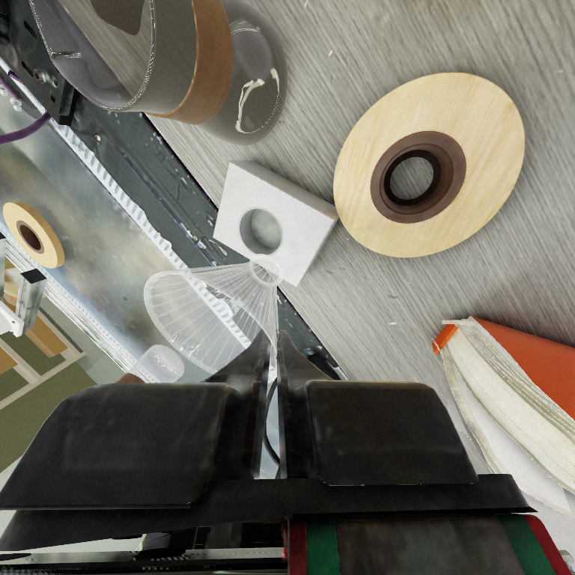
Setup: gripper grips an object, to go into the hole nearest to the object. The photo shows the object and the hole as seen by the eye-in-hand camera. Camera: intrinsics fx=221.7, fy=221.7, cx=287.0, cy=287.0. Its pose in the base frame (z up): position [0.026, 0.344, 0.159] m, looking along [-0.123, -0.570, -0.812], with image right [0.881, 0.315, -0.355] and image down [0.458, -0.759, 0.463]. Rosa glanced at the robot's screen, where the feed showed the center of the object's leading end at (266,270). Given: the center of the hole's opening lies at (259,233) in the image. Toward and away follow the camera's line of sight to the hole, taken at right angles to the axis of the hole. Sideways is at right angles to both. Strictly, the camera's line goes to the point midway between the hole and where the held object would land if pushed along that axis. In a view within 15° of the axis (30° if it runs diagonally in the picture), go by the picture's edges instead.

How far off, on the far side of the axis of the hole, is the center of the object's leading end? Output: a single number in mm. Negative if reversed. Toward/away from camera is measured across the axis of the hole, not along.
-1.3
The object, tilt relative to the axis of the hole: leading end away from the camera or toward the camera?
Toward
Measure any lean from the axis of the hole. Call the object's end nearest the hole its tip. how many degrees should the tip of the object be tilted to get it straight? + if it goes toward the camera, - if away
-6°
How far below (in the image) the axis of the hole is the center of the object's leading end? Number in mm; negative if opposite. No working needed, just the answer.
30.7
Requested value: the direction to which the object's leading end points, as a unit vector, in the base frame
[-0.03, 0.14, -0.99]
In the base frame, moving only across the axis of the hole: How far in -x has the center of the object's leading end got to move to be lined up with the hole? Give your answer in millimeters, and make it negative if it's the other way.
26.7
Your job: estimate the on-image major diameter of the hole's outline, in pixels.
49 px
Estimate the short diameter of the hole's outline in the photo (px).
40 px
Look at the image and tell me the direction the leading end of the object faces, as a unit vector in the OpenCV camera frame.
[0.37, -0.58, 0.73]
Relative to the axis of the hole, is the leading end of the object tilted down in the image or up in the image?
Up
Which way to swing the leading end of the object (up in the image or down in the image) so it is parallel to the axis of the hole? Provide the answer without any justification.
Down
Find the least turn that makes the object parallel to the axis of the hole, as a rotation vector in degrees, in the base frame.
[-8, -1, 0]
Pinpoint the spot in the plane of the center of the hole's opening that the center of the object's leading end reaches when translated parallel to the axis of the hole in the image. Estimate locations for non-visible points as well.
(279,258)
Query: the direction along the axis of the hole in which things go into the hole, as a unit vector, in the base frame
[0.00, 0.00, -1.00]
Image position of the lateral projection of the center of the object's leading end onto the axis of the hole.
(243,242)
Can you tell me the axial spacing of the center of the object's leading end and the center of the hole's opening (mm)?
30.5 mm
